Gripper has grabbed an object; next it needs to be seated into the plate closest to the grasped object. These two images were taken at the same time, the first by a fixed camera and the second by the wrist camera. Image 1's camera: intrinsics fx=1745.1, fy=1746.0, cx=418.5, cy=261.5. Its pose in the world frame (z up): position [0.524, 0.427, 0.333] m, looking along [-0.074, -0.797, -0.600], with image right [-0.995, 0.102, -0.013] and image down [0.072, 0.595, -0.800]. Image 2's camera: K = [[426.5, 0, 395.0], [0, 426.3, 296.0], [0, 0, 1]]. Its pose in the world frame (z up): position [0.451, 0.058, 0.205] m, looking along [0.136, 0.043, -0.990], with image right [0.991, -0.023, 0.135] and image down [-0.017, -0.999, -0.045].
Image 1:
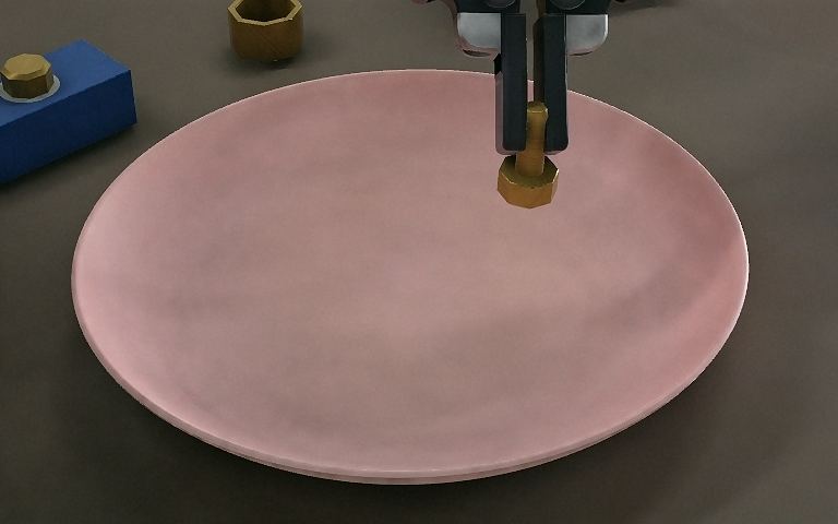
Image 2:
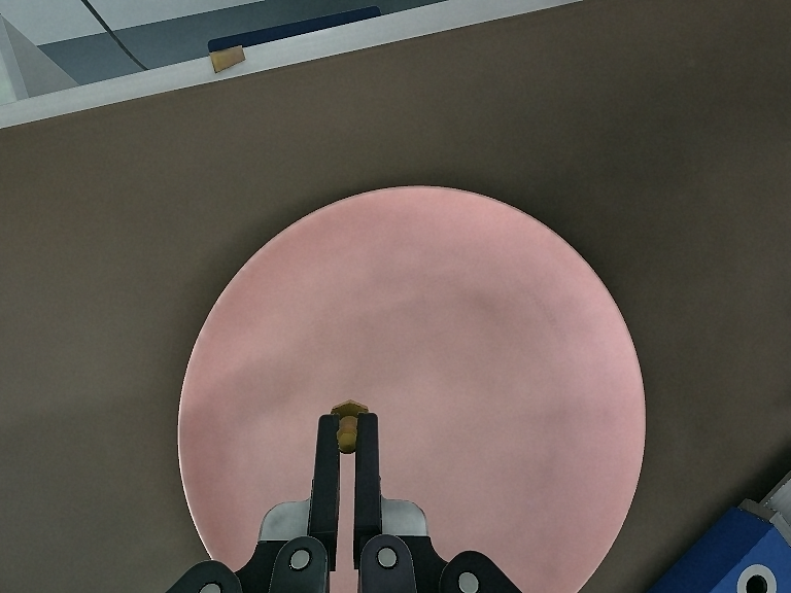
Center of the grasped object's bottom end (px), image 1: (526, 193)
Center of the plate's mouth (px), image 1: (407, 242)
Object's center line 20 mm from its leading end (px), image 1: (532, 138)
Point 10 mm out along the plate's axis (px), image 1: (406, 215)
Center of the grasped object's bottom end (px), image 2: (350, 423)
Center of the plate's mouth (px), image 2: (431, 420)
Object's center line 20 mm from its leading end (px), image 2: (348, 434)
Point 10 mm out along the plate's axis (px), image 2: (437, 426)
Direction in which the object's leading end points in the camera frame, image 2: [-0.08, 0.12, 0.99]
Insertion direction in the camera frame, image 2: [-0.14, 0.05, 0.99]
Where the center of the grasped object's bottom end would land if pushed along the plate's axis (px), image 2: (348, 412)
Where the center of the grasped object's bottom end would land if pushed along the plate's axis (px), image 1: (524, 245)
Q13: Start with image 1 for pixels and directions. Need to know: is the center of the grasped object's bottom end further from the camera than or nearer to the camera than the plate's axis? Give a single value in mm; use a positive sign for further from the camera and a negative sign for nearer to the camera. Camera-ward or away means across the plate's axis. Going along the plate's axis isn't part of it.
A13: -1
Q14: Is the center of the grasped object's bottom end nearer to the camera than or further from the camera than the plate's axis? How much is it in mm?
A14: 1 mm nearer
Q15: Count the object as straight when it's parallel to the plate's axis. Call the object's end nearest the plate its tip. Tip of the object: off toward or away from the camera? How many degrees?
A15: Away, 4°
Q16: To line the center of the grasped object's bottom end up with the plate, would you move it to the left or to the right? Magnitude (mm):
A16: 35 mm left
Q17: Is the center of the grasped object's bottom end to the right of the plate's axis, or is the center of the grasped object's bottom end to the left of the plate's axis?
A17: Right
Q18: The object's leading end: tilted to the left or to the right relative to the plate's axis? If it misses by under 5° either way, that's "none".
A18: none
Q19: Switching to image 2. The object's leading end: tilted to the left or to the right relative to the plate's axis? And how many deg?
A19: 3° right
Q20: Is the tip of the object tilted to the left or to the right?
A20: The tip is tilted to the right.
